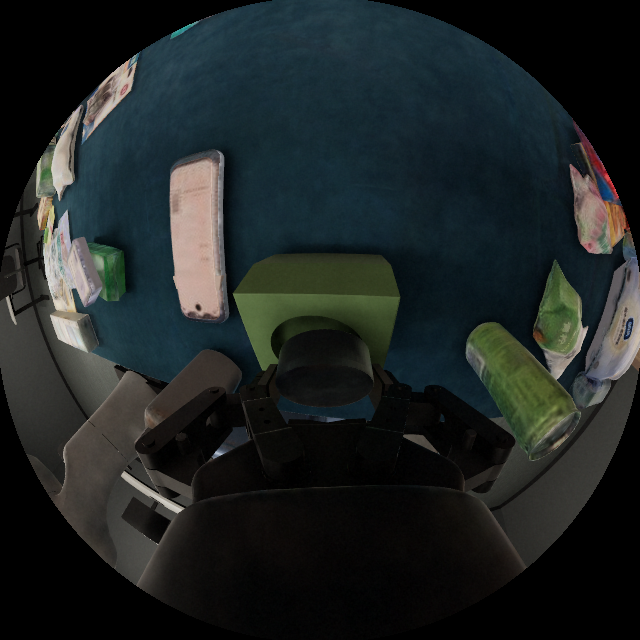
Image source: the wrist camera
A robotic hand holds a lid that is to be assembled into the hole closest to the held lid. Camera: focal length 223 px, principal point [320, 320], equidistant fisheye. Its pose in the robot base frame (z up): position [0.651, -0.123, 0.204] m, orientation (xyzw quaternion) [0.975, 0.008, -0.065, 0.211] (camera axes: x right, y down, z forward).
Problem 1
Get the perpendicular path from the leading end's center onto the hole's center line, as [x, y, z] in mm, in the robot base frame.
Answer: [-5.8, -0.5, -0.1]

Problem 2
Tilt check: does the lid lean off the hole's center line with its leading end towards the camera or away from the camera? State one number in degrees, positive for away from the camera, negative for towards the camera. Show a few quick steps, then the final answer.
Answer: If it were straight, the lid would be seen about 52° from end-on
It's seen about 56° from end-on
Its rear end leans 56 - 52 = 4° away from the camera, so its leading end points towards the camera
Answer: -4

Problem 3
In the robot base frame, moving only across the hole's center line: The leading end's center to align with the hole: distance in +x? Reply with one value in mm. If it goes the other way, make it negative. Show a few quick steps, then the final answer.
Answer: Move right ≈ -5.7 mm, along [0.99, -0.13, -0.05]
Move away from the camera ≈ 1.3 mm, along [-0.14, -0.94, -0.30]
x: -5.7 × 0.99 + 1.3 × -0.14 = -5.8 mm
Answer: -5.8

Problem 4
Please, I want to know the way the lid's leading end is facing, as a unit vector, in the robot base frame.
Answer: [-0.11, 0.37, -0.92]
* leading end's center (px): [324, 358]
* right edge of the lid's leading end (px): [368, 359]
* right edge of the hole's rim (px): [364, 357]
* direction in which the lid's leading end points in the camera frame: [0.00, -0.72, 0.69]
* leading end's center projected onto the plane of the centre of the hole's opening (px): [325, 351]
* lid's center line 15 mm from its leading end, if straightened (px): [322, 376]
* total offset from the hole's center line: 5.9 mm
